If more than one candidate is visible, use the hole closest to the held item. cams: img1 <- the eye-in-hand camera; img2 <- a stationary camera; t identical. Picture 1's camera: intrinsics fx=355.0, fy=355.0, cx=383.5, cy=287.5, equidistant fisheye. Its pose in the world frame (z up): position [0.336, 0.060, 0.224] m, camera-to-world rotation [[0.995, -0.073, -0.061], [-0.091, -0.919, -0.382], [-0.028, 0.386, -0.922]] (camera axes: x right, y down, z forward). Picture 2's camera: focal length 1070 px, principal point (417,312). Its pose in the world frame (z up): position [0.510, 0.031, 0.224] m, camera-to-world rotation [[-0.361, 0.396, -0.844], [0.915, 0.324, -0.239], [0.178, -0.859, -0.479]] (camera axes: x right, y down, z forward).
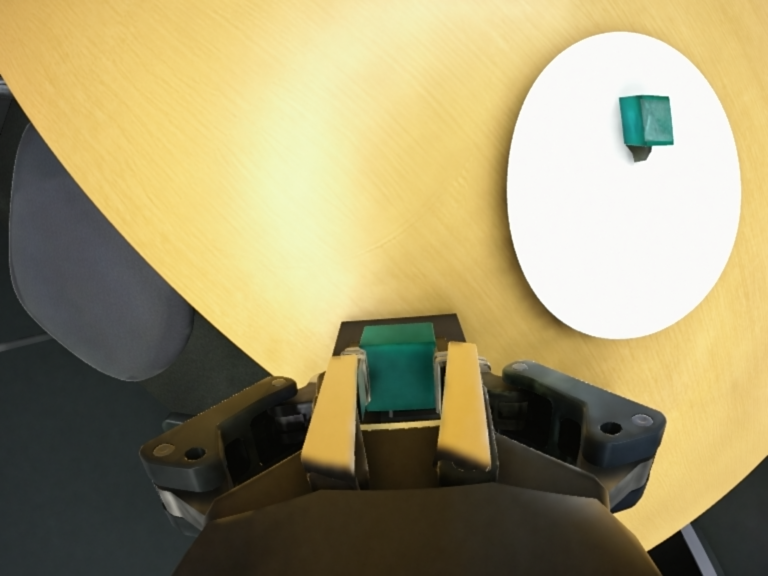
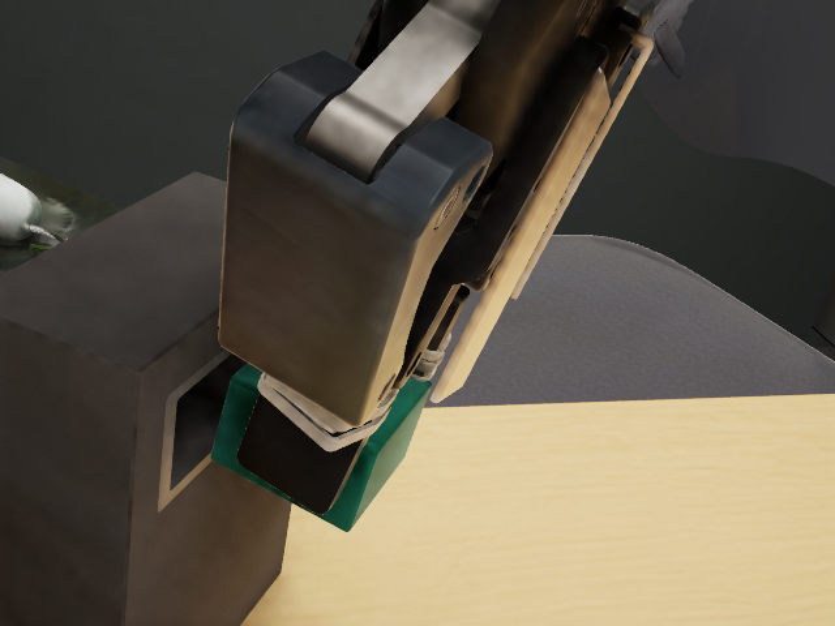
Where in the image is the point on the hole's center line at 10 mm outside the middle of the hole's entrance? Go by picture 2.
(257,424)

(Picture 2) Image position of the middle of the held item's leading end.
(256,385)

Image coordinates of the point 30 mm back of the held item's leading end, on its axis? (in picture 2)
(377,446)

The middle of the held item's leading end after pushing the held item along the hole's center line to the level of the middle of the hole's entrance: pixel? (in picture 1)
(402,403)

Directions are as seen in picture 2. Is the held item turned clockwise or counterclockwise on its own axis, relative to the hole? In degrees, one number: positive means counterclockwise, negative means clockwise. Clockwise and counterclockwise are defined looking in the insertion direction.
-1.6

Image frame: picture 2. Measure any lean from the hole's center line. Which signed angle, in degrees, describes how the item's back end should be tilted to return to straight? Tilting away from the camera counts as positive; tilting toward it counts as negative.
-4.1°

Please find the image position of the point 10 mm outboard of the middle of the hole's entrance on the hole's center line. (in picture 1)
(422,383)

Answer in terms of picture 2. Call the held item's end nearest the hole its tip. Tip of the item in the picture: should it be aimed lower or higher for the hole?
lower

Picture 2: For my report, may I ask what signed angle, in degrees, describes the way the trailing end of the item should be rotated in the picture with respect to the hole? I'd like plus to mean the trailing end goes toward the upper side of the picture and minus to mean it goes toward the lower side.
+5.4°

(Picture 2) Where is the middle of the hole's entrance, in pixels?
(216,408)

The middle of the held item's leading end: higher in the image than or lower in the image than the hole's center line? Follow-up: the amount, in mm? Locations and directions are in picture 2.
higher, 7.7 mm

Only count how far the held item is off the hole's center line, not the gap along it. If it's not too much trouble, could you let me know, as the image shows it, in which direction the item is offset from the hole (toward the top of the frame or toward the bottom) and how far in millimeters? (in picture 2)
Toward the top of the frame, 7.7 mm

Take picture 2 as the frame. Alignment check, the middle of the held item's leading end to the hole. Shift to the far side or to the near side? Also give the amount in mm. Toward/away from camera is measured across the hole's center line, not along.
near side, 6.8 mm

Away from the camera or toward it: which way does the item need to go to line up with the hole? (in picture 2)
toward

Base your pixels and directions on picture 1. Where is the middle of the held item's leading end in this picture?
(402,397)

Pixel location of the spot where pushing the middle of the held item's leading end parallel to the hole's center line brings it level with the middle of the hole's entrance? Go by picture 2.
(240,379)

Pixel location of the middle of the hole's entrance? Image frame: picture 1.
(423,399)

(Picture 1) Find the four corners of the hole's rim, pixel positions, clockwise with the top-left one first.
(389,387), (453,382), (459,412), (389,417)

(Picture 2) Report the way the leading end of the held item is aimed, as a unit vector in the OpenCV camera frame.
[-0.89, -0.42, 0.18]

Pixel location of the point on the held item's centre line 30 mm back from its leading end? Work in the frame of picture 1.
(397,341)

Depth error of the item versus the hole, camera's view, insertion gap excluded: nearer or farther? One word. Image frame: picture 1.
nearer

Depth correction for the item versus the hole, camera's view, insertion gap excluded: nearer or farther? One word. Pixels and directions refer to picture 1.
farther
